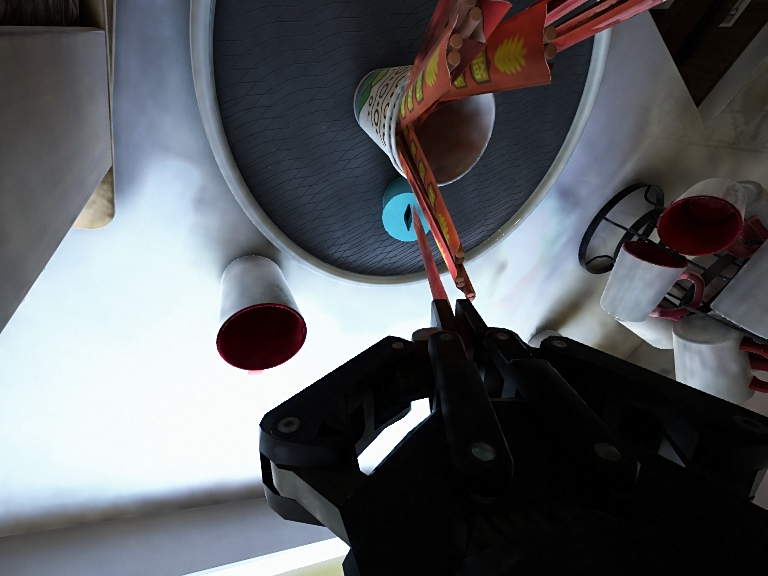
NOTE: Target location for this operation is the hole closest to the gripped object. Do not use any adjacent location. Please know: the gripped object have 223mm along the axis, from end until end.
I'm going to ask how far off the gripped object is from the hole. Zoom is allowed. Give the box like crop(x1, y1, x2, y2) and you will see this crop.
crop(370, 180, 470, 280)
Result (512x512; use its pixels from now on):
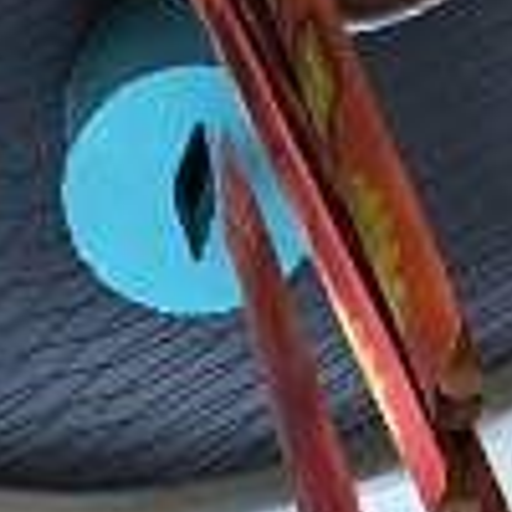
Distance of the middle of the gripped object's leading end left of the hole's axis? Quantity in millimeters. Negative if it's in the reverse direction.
-5.7
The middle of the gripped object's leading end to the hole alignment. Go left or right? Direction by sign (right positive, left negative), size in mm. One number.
-5.7
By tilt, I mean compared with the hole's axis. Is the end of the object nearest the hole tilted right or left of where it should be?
left
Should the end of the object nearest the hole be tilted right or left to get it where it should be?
right
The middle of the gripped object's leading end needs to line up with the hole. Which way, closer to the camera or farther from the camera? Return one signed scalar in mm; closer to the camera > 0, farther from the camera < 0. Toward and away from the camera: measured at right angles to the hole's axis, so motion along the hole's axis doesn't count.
-3.1
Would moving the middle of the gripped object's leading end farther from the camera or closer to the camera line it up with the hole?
Farther
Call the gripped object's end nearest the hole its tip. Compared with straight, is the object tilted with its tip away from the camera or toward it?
It's tilted with its tip away from the camera.
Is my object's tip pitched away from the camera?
Yes.
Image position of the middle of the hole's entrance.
(194, 193)
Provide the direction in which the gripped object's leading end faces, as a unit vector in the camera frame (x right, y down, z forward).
[-0.01, -0.48, 0.88]
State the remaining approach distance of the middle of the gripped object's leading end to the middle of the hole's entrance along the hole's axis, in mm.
Can't tell exactly at this size: about 0 to 37 mm. A closer look would settle it.
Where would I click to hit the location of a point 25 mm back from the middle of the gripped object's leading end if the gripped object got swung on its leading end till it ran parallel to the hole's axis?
(228, 228)
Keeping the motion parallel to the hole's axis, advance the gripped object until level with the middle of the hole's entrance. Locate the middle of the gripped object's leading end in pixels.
(220, 175)
